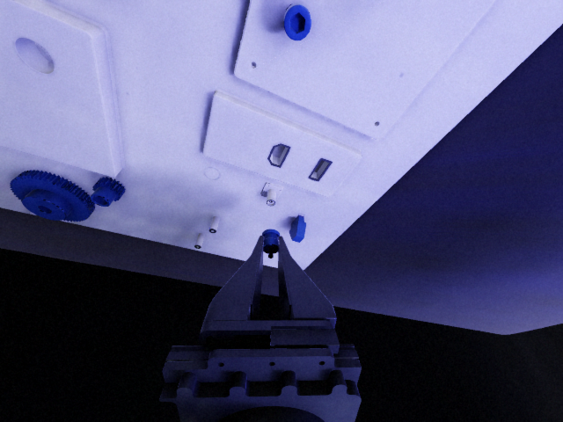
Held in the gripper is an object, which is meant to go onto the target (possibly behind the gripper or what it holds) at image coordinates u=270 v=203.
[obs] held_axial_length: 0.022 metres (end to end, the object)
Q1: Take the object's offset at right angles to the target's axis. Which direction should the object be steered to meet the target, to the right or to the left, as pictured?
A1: It should be steered to the left.

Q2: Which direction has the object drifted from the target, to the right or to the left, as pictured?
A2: It has drifted to the right.

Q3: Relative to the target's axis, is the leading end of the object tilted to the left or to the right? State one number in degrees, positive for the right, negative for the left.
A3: -1

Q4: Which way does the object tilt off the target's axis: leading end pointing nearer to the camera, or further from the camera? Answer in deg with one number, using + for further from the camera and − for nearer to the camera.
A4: 2

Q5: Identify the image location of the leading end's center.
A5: [270, 234]

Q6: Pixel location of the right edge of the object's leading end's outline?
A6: [279, 234]

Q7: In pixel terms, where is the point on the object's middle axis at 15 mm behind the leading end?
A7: [270, 249]

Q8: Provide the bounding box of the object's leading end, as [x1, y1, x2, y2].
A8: [262, 228, 279, 239]

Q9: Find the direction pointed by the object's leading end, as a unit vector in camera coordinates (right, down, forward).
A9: [-0.01, -0.72, 0.70]

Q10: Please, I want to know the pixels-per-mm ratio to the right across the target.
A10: 1.1

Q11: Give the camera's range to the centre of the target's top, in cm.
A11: 20.4 cm

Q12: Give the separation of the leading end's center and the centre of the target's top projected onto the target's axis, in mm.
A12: 33.9

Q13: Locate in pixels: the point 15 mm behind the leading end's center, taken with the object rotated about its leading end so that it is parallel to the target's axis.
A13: [270, 250]

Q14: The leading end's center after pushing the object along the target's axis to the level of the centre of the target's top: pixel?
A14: [272, 204]

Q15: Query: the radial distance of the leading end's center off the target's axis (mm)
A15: 2.3
